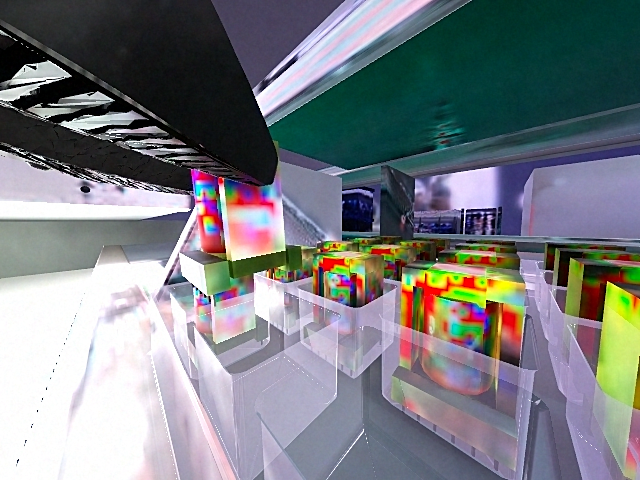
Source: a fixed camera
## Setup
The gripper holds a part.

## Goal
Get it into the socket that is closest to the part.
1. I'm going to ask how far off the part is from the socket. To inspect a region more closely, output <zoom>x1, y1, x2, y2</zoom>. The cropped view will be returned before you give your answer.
<zoom>80, 120, 440, 480</zoom>
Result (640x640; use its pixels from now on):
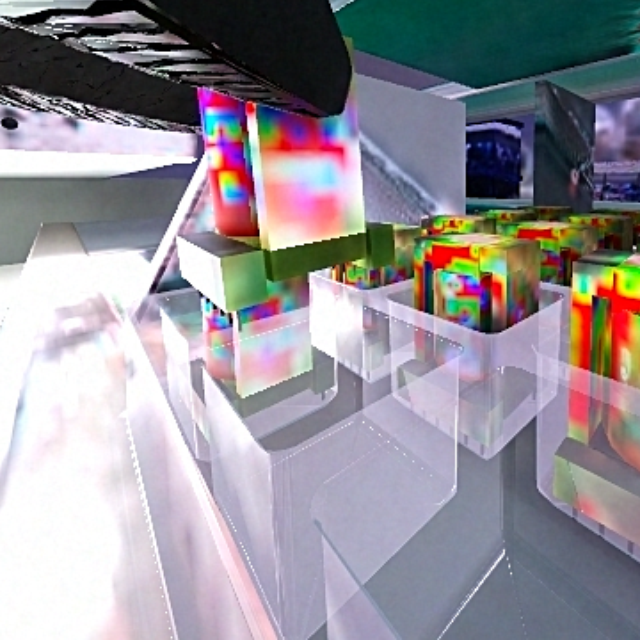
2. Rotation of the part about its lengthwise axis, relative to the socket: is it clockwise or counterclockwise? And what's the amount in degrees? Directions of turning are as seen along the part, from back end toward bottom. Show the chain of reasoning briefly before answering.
Across its bottom, its midline runs from [215, 312] to [350, 273]
Matched to the socket, that would run from [215, 312] to [350, 273]
So it's rolled about 0°
Answer: 0°
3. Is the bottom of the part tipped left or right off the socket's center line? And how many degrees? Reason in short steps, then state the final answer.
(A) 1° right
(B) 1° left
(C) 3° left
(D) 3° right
Bottom at [292, 290]
30 mm back along its center line: [279, 157]
If it were straight, that would be at [286, 157]
The difference has a component of 7.3 px left
At about 4.95 px/mm, that's 7.3 / 4.95 = 1.5 mm
Its back end leans asin(1.5 / 30) = 3° that way, so its bottom points right
Answer: D
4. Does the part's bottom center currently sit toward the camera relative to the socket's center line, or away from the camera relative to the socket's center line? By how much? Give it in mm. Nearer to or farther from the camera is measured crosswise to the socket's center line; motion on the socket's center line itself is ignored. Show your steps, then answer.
Bottom at [292, 290], socket at [331, 350]
Gap along the axis ≈ 10.2 mm
Pushed straight in, it lands at [294, 333]
Its miss has a component of 21.7 px away from the camera
Scale that way ≈ 1.94 px/mm
Offset = 21.7 / 1.94 = 11.2 mm
Answer: away, 11.2 mm
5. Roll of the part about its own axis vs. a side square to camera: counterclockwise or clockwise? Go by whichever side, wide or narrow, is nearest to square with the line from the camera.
counterclockwise
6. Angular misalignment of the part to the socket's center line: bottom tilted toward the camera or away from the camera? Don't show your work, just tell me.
away
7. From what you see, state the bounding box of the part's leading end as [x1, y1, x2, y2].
[198, 265, 381, 332]
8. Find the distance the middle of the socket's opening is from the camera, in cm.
8.0 cm
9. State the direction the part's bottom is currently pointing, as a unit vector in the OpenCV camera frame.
[0.04, 0.99, 0.13]
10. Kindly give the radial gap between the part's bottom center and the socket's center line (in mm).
13.6 mm
